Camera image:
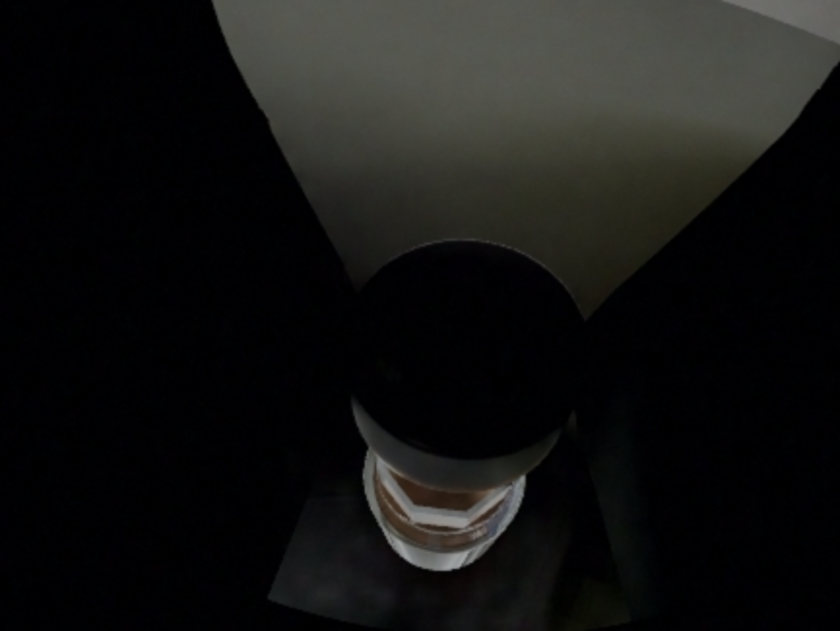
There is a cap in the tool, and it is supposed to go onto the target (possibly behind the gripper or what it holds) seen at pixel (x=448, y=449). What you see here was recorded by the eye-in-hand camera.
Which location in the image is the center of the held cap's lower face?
[460, 389]
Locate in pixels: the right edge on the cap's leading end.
[567, 403]
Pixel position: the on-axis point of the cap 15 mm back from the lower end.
[466, 348]
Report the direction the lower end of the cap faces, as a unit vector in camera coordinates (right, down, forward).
[-0.06, 0.62, 0.78]
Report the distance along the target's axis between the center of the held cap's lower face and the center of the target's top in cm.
Can't tell exactly when looking along the axis: probably 2.20 to 3.70 cm. A side view would help.
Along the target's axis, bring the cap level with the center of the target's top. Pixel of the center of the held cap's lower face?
[451, 440]
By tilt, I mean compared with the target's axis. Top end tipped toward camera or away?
away
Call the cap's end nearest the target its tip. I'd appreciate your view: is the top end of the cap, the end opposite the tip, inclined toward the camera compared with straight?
No
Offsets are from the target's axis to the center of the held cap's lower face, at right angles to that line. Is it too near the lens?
No
